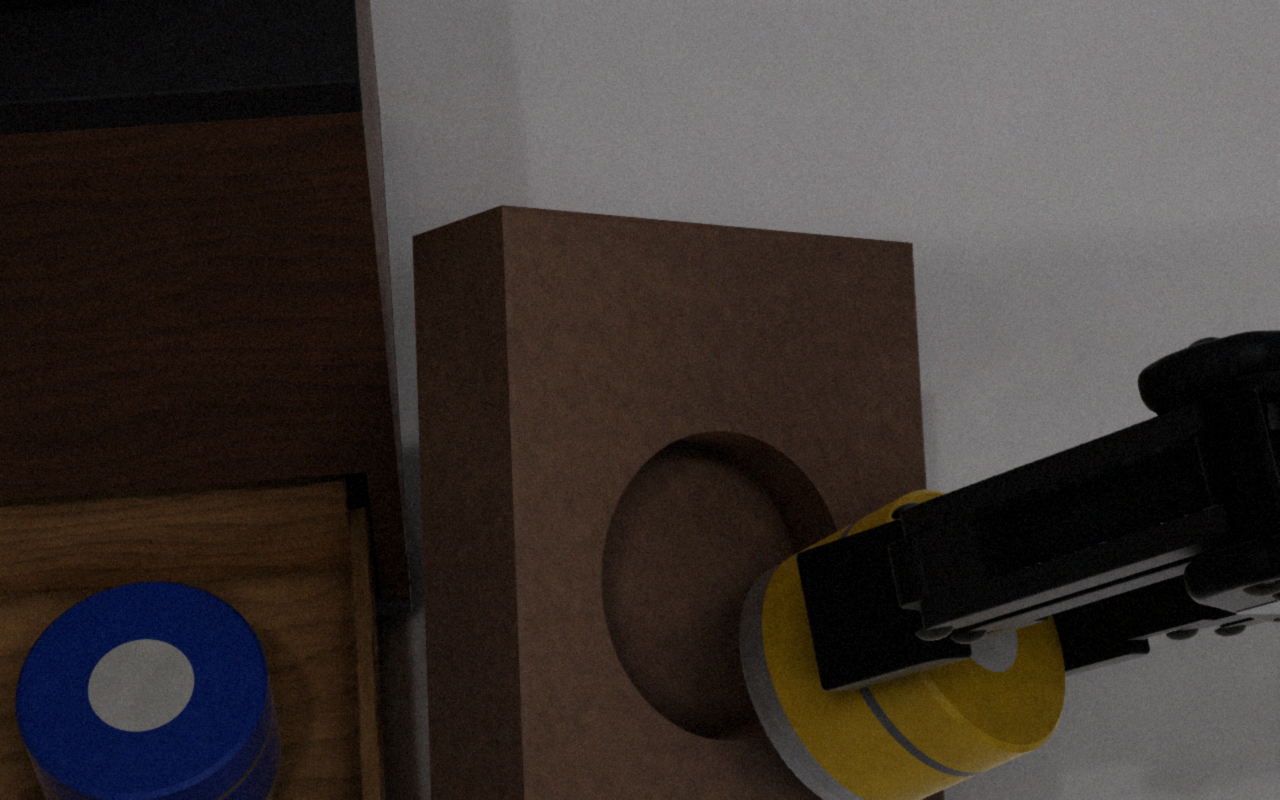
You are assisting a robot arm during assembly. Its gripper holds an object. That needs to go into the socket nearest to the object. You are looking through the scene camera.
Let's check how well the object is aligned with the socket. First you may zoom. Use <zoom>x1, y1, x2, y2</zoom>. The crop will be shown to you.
<zoom>410, 70, 1140, 800</zoom>
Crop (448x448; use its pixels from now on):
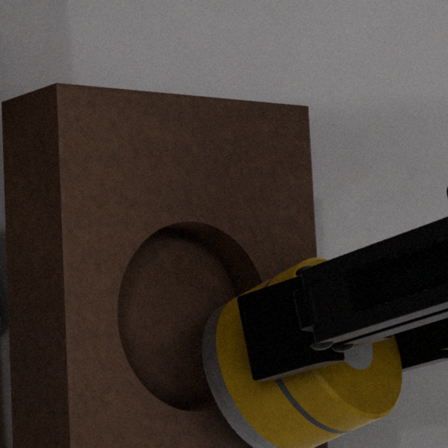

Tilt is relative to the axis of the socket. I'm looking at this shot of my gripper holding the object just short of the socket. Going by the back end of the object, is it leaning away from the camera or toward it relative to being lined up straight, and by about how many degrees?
Away from the camera, 14°
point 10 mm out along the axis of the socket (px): (222,313)

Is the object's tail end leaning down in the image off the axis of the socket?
no

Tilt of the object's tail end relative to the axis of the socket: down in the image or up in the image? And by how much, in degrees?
19° up
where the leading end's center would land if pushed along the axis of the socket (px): (235,380)
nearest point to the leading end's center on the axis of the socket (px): (218,313)
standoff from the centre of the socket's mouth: 8 mm

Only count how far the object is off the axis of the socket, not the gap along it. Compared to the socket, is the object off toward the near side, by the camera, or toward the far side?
Toward the far side, 10 mm.

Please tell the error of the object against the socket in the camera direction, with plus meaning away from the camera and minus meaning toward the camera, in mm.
+10 mm
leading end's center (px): (258,379)
